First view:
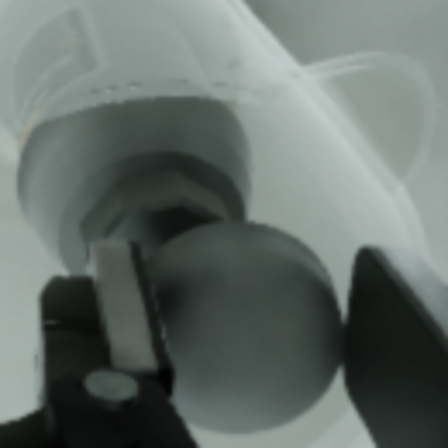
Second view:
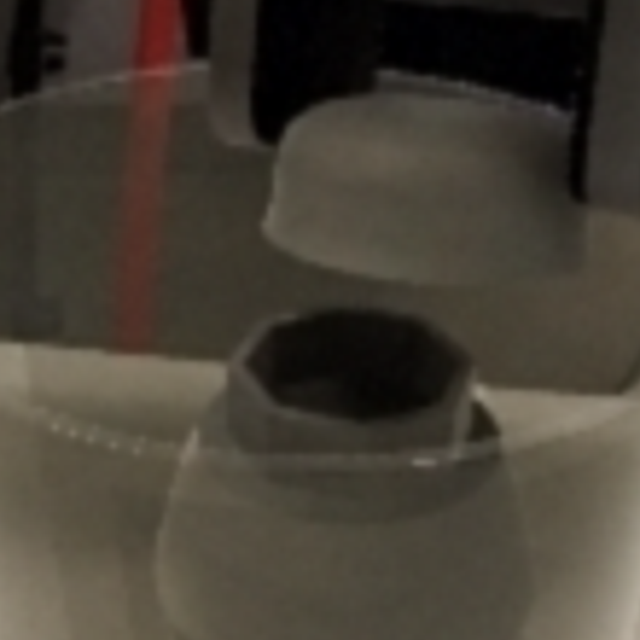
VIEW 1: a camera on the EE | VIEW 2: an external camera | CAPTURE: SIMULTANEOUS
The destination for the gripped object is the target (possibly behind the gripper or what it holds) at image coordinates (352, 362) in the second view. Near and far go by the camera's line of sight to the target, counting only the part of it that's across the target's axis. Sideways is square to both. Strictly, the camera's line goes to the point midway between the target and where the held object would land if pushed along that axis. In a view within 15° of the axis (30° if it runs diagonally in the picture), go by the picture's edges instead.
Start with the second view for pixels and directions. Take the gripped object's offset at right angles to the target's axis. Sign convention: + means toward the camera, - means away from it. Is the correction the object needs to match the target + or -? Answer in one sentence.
The correction is -.

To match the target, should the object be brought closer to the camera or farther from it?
Farther

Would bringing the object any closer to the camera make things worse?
Yes

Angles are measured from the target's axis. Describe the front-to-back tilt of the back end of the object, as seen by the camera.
Leaning away from the camera

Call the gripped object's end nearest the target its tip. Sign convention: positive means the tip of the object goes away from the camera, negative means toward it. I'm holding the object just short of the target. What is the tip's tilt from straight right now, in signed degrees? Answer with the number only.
-11

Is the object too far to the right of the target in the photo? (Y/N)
Y

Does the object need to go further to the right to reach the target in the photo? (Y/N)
N

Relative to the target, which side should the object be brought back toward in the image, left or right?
Left
